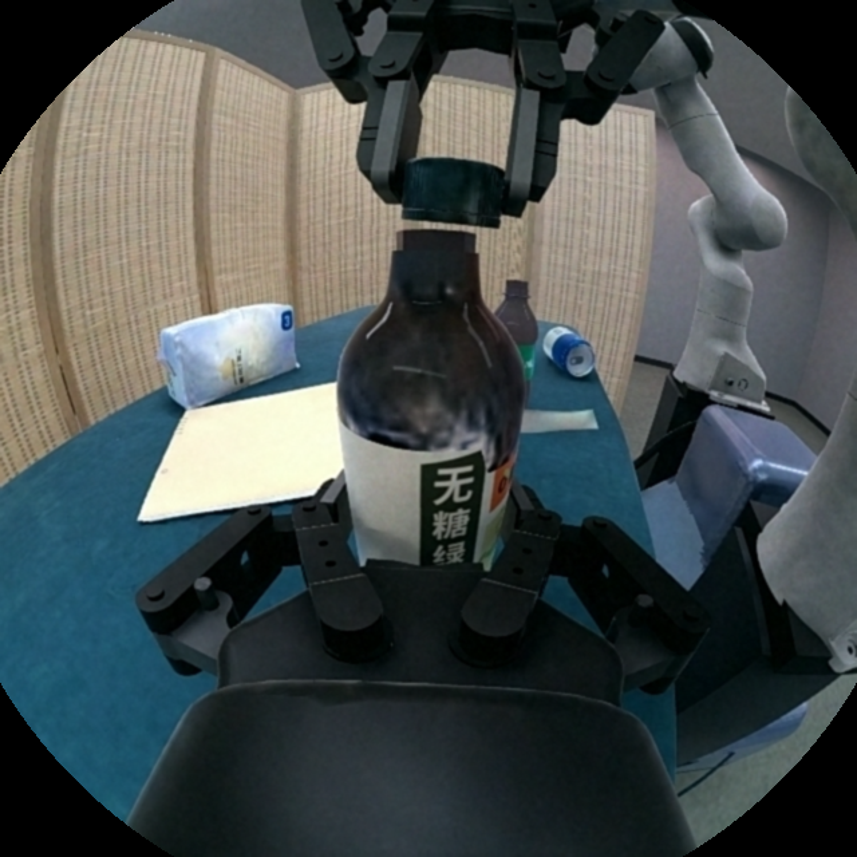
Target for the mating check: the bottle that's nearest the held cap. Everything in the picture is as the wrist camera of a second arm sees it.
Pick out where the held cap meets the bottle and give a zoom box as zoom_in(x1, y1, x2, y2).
zoom_in(350, 90, 530, 270)
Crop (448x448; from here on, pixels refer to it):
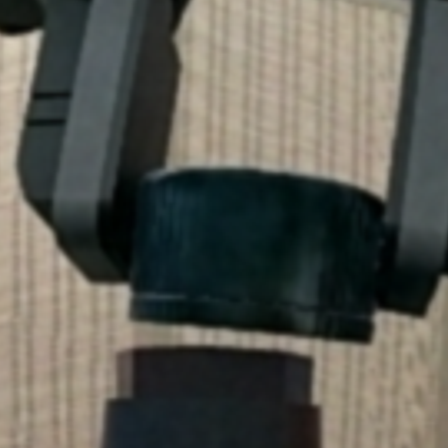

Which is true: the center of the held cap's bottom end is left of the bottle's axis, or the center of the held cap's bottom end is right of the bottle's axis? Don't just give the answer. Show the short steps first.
Bottom at [250, 329], bottle at [215, 352]
Gap along the axis ≈ 3.0 mm
Pushed straight on, it lands at [249, 353]
Its miss has a component of 33.8 px right
Scale that way ≈ 8.17 px/mm
Offset = 33.8 / 8.17 = 4.1 mm
Answer: Right

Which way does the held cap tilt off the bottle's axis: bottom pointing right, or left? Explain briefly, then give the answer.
Bottom at [250, 329]
10 mm back along its center line: [257, 252]
If it were straight, that would be at [253, 253]
The difference has a component of 4.2 px right
At about 8.34 px/mm, that's 4.2 / 8.34 = 0.5 mm
Its back end leans asin(0.5 / 10) = 3° that way, so its bottom points left
Answer: Left

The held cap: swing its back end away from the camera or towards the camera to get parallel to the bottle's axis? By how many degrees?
7° away

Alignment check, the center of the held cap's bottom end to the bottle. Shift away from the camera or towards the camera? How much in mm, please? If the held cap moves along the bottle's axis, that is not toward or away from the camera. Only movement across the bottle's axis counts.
Hard to tell from this view: probably between 16.0 mm towards and 9.0 mm away. A closer look or another angle would help.
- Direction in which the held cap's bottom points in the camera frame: [-0.08, 0.81, 0.58]
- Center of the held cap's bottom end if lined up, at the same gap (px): [216, 329]
